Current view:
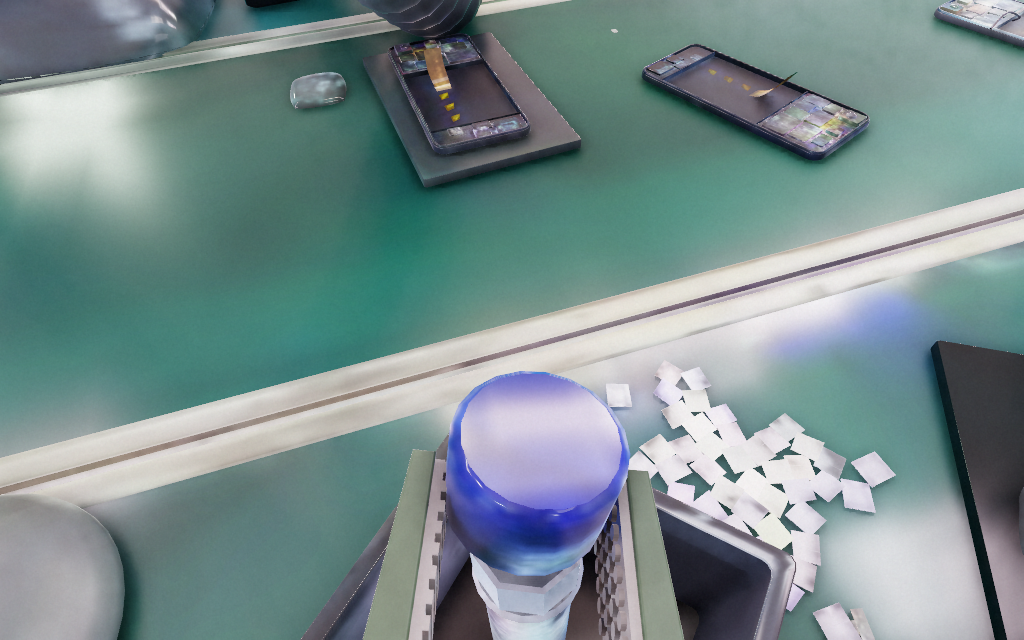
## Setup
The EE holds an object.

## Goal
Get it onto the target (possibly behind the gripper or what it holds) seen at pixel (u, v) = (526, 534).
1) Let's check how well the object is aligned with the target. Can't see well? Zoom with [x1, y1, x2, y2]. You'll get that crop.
[370, 340, 670, 640]
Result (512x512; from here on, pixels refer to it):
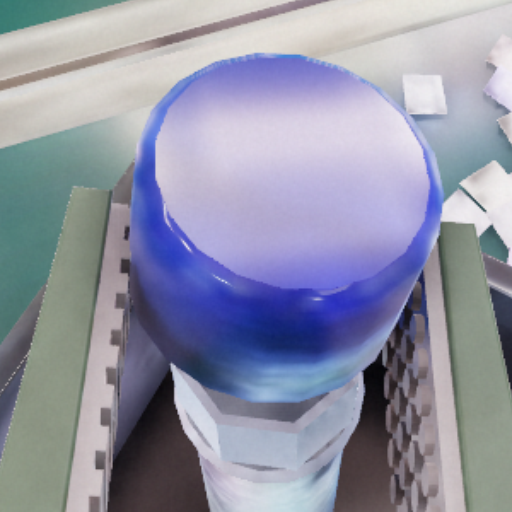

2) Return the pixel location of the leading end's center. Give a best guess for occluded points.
(264, 264)

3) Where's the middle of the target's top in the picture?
(267, 332)

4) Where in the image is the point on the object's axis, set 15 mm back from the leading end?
(283, 196)

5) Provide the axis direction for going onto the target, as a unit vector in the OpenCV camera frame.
[0.03, 0.65, 0.76]

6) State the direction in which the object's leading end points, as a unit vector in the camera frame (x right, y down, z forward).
[-0.13, 0.71, 0.69]

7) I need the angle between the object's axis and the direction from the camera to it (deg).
31.1

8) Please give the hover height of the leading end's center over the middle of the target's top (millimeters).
26.8

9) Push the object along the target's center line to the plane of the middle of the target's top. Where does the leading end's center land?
(266, 345)

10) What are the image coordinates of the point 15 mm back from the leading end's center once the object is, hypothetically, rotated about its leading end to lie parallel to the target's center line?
(263, 207)

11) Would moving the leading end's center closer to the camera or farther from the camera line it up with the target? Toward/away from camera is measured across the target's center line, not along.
Farther

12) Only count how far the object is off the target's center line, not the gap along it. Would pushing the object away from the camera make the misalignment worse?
No

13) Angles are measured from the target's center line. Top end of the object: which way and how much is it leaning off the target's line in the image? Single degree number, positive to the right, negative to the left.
9.0°

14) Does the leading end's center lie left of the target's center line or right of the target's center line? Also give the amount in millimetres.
0.2 mm left

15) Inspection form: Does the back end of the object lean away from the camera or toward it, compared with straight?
The back end leans 5.4° away from the camera.

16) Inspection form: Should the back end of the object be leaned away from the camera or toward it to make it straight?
The back end should be leaned 5.4° toward the camera.

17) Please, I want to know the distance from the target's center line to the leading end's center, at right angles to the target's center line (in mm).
1.9
